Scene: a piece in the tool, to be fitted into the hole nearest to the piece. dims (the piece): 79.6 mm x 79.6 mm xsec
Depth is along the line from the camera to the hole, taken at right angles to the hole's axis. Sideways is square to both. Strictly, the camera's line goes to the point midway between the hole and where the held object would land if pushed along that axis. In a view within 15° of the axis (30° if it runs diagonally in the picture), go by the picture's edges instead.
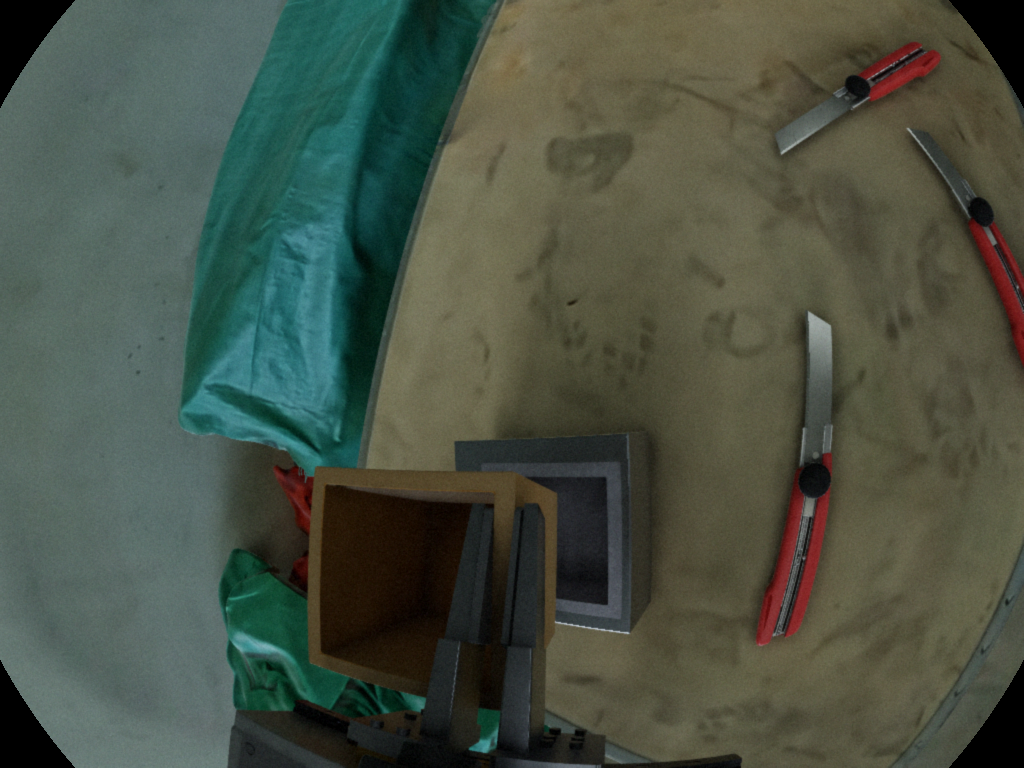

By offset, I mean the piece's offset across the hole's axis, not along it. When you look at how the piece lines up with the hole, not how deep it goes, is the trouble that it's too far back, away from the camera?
Yes
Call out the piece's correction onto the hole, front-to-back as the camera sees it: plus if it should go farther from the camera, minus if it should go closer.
-10 mm
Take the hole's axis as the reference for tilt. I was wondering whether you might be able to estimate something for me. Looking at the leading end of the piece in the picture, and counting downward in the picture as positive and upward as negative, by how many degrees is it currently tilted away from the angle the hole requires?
+2.0°
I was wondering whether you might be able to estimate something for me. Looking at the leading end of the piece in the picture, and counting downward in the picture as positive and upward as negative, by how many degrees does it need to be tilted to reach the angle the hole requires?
-2.0°
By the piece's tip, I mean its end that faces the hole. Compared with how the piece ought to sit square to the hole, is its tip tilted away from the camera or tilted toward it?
Away from the camera
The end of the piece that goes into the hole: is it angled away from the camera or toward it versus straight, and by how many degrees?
Away from the camera, 22.9°
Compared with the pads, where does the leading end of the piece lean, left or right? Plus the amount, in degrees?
0.0 degrees
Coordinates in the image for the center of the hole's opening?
(547, 539)
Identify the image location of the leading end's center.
(485, 561)
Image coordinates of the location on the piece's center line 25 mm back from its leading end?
(470, 566)
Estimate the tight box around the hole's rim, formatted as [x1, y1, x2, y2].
[492, 475, 608, 605]
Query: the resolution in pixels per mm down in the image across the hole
1.5
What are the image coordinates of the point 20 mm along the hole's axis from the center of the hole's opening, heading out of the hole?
(531, 547)
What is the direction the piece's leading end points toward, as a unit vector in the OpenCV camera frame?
[0.24, 0.33, 0.91]
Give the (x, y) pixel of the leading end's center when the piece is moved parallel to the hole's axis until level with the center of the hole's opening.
(533, 540)
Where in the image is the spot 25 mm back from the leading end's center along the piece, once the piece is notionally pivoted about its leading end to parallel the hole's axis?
(456, 574)
